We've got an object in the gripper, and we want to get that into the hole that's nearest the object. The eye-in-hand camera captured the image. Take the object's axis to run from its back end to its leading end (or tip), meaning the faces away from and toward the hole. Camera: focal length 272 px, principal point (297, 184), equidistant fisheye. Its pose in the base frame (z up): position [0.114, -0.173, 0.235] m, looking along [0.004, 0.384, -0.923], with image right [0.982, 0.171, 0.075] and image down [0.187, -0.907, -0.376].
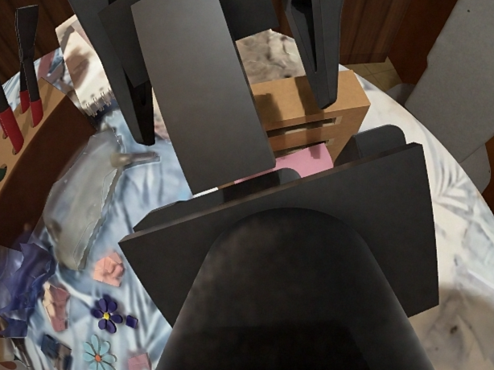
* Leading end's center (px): (277, 158)
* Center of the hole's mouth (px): (278, 153)
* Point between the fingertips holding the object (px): (287, 191)
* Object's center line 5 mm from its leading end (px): (279, 164)
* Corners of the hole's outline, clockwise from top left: (225, 162), (329, 139), (327, 145), (227, 167)
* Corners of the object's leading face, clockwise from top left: (232, 172), (323, 142), (323, 144), (234, 174)
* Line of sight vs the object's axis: 64°
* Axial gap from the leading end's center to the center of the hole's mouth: 3.0 mm
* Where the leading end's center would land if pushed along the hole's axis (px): (276, 154)
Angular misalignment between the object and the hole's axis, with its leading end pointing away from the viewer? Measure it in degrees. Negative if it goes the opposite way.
0
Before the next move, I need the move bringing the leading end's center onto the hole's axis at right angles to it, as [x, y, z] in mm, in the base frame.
[1.3, 0.6, 1.9]
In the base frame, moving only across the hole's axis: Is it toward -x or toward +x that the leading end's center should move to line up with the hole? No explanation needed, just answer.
+x
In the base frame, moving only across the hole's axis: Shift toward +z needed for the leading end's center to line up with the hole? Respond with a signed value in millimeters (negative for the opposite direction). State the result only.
1.9
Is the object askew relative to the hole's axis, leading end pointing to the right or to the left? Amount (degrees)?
0°
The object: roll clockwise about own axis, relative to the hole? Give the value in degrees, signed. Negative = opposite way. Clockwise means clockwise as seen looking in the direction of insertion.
-14
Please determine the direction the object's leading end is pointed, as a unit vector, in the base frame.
[-0.44, 0.90, 0.00]
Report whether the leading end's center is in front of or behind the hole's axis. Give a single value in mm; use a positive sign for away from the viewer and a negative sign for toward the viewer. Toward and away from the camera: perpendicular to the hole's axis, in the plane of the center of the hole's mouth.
1.7
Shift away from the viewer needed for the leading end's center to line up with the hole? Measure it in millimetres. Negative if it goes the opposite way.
-1.7
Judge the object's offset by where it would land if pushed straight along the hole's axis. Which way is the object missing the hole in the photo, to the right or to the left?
It's missing it to the left.
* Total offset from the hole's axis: 2.3 mm
